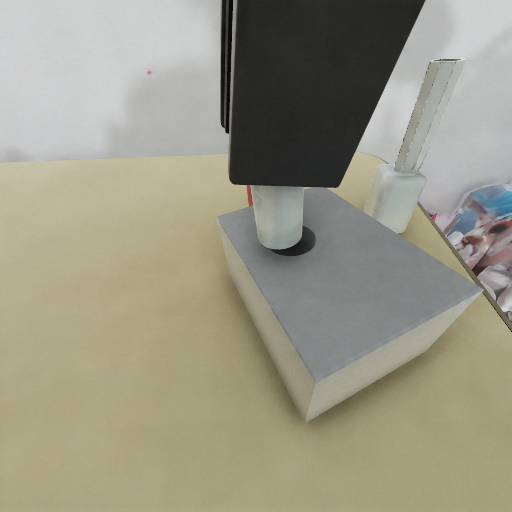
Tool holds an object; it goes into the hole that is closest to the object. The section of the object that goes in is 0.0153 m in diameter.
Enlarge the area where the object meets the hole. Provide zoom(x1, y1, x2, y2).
zoom(200, 160, 350, 310)
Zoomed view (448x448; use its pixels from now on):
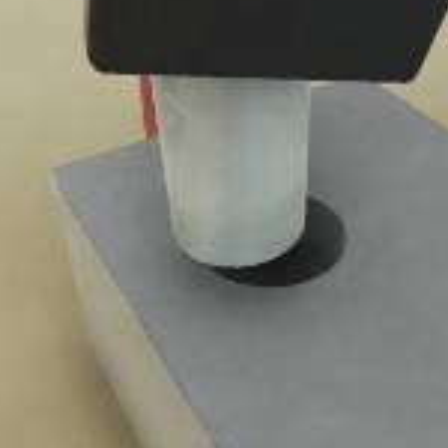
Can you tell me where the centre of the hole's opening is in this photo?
[268, 234]
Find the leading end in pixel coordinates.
[239, 231]
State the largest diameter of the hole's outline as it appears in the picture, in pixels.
154 px
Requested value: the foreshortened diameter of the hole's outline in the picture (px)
97 px
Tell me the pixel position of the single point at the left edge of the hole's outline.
[192, 234]
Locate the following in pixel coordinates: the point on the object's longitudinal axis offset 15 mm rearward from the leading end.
[231, 120]
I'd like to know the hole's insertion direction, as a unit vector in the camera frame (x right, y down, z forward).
[0.08, 0.73, 0.68]
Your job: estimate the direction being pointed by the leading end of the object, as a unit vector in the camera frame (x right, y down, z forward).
[0.12, 0.69, 0.71]
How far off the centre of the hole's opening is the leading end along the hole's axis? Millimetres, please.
2.6 mm
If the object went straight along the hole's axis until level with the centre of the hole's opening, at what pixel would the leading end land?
[239, 248]
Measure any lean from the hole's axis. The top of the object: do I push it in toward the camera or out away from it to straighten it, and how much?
Out away from the camera, 3 degrees
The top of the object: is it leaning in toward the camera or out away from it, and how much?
In toward the camera, 3 degrees
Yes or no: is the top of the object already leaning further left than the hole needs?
yes
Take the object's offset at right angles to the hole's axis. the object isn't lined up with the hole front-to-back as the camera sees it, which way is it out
forward, toward the camera
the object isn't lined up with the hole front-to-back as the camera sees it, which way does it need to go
back, away from the camera
